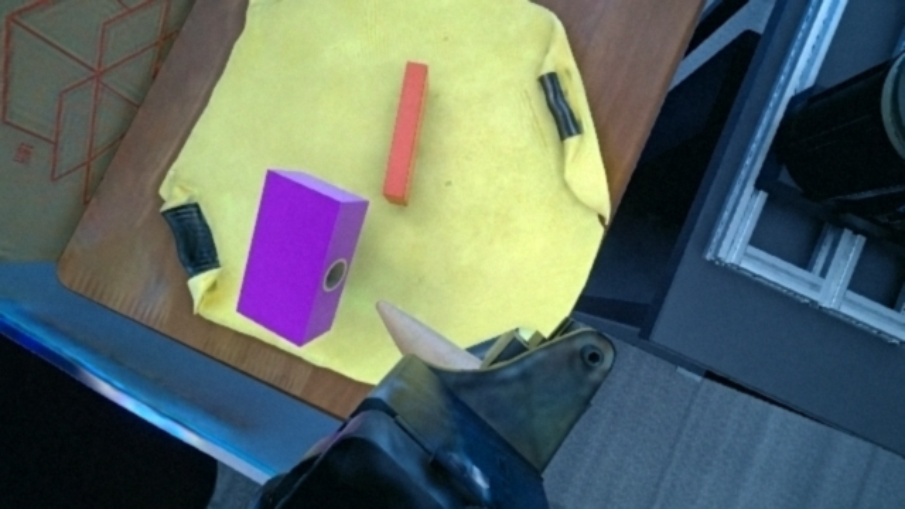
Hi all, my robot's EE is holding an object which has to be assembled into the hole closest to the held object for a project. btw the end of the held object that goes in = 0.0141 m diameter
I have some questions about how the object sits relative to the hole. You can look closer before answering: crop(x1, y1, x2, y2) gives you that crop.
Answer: crop(260, 180, 500, 420)
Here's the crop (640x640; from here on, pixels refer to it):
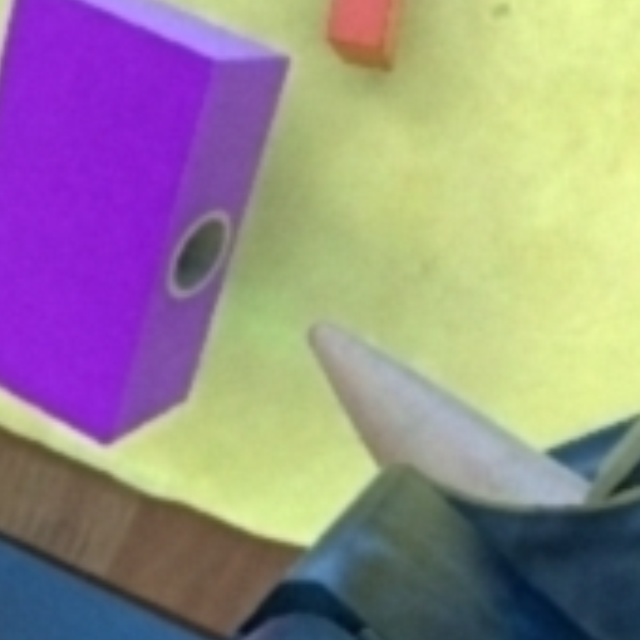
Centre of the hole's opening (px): (200, 254)
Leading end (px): (313, 325)
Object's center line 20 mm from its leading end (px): (387, 404)
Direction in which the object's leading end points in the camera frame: [-0.70, -0.63, 0.33]
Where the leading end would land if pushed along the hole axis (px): (185, 261)
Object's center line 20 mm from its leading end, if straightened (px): (410, 375)

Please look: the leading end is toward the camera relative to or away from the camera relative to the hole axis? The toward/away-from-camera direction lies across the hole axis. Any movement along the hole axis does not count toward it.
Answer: Toward

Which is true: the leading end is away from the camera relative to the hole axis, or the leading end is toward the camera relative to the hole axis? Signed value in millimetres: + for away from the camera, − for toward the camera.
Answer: -4

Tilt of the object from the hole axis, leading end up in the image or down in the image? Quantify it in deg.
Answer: Up, 18°

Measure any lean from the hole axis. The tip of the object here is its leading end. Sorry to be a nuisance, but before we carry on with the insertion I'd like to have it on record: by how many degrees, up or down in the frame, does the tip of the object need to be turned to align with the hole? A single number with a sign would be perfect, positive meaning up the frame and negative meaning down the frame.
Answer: -18°
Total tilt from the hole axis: 18°
